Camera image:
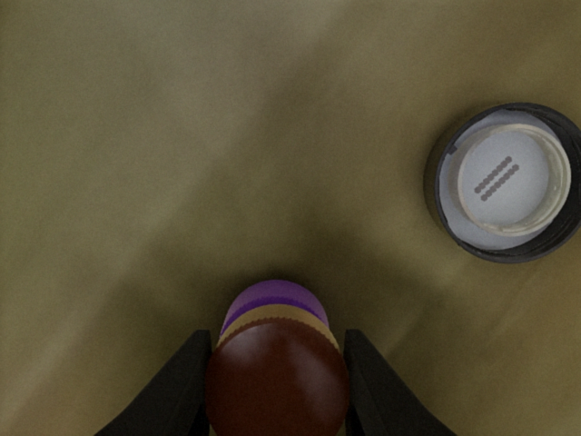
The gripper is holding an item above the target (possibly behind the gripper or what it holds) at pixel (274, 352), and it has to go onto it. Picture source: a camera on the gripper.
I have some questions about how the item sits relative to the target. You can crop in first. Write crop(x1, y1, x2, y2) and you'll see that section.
crop(140, 136, 440, 436)
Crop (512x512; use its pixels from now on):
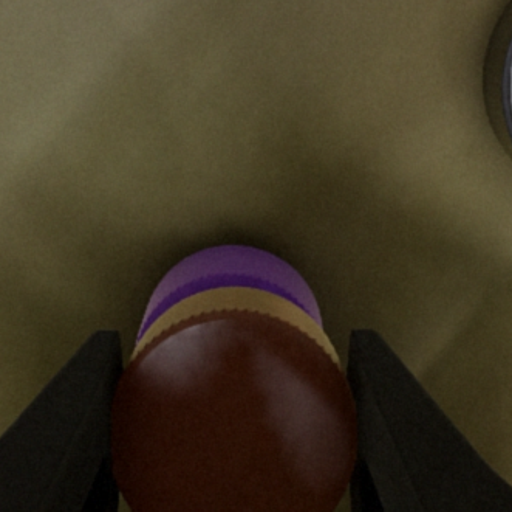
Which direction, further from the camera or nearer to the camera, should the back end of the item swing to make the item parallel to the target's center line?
further
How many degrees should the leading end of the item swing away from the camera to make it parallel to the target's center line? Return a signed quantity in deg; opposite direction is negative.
-10
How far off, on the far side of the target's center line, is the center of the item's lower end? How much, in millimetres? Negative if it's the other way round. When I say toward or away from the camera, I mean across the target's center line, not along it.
-6.4
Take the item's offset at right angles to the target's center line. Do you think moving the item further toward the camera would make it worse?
Yes
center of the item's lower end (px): (234, 396)
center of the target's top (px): (230, 368)
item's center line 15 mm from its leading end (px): (233, 432)
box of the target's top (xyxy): [133, 275, 326, 458]
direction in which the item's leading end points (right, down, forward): [-0.01, 0.01, 1.00]
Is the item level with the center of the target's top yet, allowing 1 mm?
no
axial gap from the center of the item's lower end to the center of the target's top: 23.1 mm
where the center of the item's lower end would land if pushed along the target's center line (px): (238, 331)
